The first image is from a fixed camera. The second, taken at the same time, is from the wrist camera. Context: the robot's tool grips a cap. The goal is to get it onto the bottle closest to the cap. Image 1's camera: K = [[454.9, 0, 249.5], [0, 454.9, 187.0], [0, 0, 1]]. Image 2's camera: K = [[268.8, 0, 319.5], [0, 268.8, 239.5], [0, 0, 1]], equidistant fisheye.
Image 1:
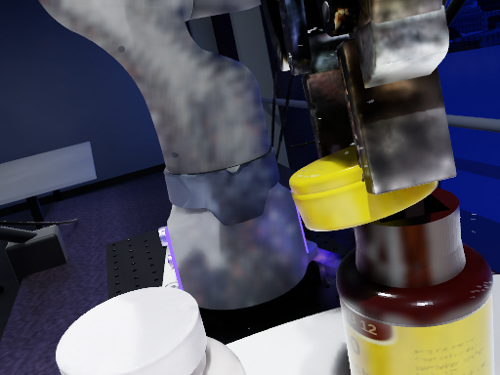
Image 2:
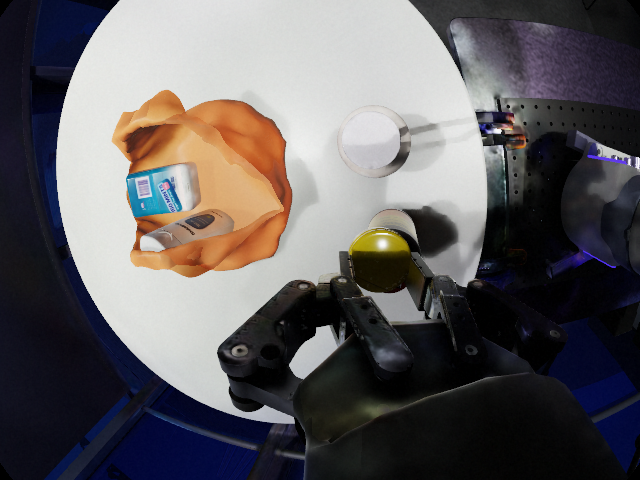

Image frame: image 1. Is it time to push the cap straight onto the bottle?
Not yet. Swing the cap's back end 12.9° to the right and 7.1° nearer to the camera, pivoting on its leading end. Shift the cap 10.2 mm to the right and 13.6 mm further from the camera. Then push it straight on.
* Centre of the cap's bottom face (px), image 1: (368, 201)
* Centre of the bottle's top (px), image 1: (403, 204)
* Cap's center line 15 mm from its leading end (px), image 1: (351, 154)
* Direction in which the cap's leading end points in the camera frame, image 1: [0.37, 0.92, 0.13]
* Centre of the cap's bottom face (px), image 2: (377, 257)
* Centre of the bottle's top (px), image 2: (389, 273)
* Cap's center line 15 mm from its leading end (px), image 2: (381, 262)
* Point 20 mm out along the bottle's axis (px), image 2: (388, 286)
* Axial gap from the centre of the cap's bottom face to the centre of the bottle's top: 7.5 mm
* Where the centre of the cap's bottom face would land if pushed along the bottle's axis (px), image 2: (378, 252)
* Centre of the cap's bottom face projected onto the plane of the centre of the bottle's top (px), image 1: (371, 224)
